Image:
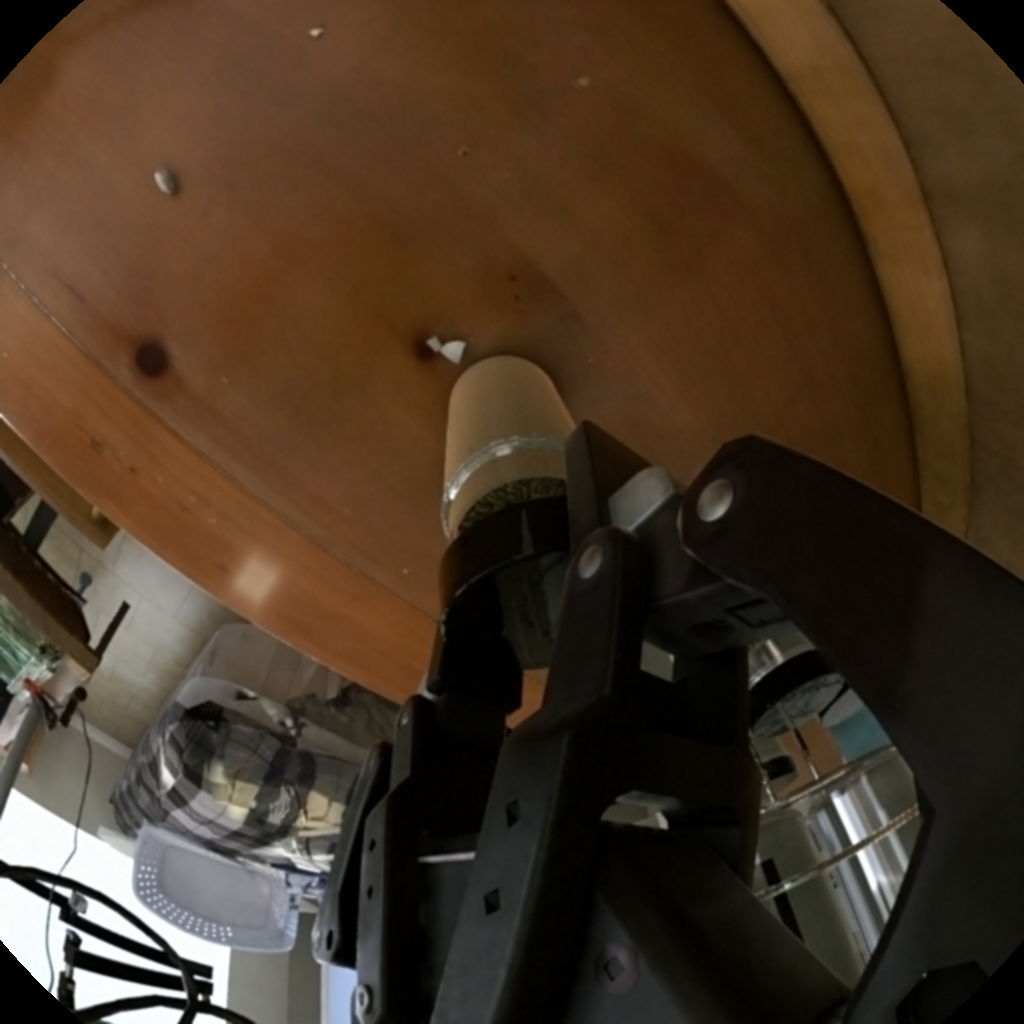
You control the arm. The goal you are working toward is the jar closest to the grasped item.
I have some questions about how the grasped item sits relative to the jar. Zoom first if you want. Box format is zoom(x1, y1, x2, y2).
zoom(290, 350, 620, 680)
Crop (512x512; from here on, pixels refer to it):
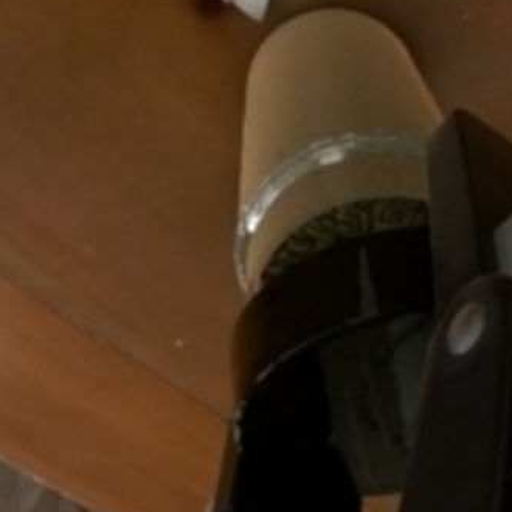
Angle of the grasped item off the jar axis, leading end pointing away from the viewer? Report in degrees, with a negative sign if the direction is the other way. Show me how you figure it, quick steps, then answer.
Leading end at (391, 345)
10 mm back along its center line: (406, 405)
If it were straight, that would be at (402, 396)
The difference has a component of 9.8 px away from the viewer
At about 5.23 px/mm, that's 9.8 / 5.23 = 1.9 mm
Its tail end leans asin(1.9 / 10) = 11° that way, so its leading end points toward the viewer
Answer: -11
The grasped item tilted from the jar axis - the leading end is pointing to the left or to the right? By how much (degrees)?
Left, 1 deg
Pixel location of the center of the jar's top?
(380, 305)
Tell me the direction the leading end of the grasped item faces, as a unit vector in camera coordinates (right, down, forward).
[-0.15, -0.69, 0.70]
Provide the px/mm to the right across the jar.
6.8
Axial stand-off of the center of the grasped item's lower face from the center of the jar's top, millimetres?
9.1 mm
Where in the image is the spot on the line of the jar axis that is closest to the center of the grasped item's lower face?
(389, 346)
